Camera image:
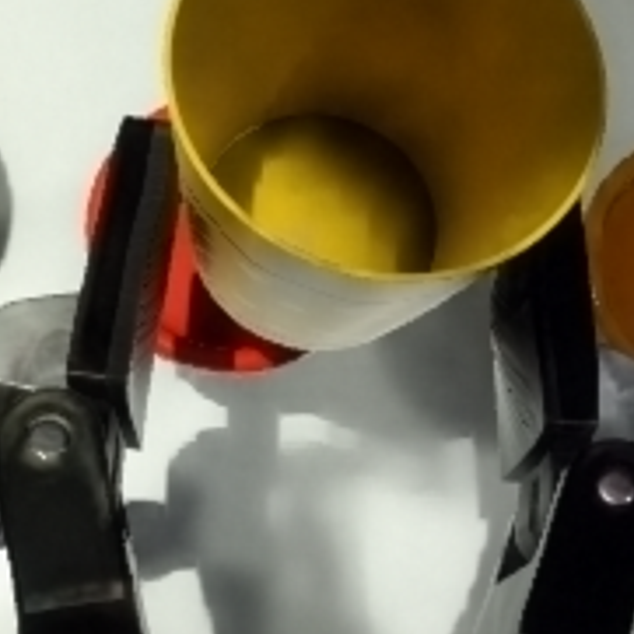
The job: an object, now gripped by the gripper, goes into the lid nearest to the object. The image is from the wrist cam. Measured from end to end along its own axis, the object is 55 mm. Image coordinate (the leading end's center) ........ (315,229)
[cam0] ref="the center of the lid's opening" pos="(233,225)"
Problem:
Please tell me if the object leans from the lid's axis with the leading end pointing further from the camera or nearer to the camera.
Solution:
nearer
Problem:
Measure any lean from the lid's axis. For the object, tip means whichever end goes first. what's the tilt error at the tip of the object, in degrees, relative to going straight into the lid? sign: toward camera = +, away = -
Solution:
+3°
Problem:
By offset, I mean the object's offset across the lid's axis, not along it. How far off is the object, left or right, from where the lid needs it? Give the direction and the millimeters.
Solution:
12.5 mm right
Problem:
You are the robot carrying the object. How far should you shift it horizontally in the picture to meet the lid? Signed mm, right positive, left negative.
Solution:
-12.5 mm
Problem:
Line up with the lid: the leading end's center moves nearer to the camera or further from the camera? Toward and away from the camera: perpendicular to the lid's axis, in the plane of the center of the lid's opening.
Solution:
further
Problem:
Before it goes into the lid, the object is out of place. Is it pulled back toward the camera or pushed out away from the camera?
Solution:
Pulled back
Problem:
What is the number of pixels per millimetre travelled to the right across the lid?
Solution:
5.8
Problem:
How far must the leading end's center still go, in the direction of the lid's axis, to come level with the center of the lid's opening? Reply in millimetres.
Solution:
26.3 mm
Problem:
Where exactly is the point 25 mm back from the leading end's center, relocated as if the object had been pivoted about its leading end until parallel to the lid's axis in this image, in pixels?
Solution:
(339,176)
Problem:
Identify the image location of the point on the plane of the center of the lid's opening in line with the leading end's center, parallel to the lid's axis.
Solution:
(296,270)
